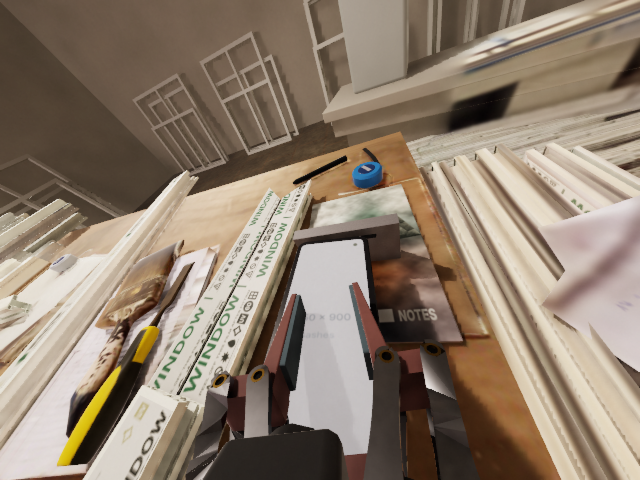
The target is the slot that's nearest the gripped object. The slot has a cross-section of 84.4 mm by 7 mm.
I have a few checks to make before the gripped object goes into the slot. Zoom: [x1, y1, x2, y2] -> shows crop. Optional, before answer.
[150, 160, 450, 460]
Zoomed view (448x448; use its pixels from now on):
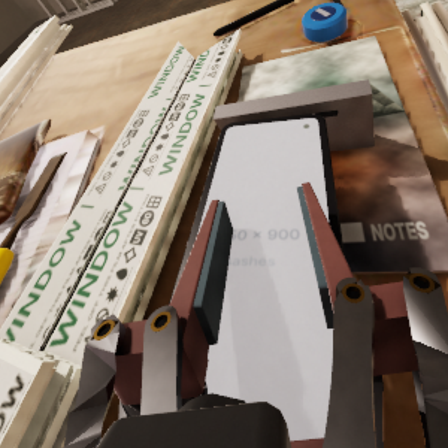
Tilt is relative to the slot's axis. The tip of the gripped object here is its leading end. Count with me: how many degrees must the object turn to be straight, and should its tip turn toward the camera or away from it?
10 degrees, toward the camera.
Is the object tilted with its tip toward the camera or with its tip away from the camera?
It's tilted 10° with its tip away from the camera.
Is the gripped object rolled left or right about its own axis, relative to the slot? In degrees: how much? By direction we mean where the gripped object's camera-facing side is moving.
Right, 5 deg
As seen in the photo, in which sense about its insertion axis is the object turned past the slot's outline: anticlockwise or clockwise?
clockwise
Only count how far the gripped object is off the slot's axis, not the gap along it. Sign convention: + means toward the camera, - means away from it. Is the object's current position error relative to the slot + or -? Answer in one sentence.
The error is +.
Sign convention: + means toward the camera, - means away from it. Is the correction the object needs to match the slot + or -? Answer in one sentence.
The correction is -.
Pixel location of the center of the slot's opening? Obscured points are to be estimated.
(286, 120)
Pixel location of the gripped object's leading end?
(272, 120)
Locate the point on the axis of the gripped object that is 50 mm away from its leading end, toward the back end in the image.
(267, 167)
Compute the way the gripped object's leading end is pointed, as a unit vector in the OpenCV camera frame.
[0.11, -0.63, 0.77]
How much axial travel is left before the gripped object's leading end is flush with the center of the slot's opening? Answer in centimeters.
0.6 cm
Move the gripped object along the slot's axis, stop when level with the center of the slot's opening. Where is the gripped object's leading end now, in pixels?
(272, 114)
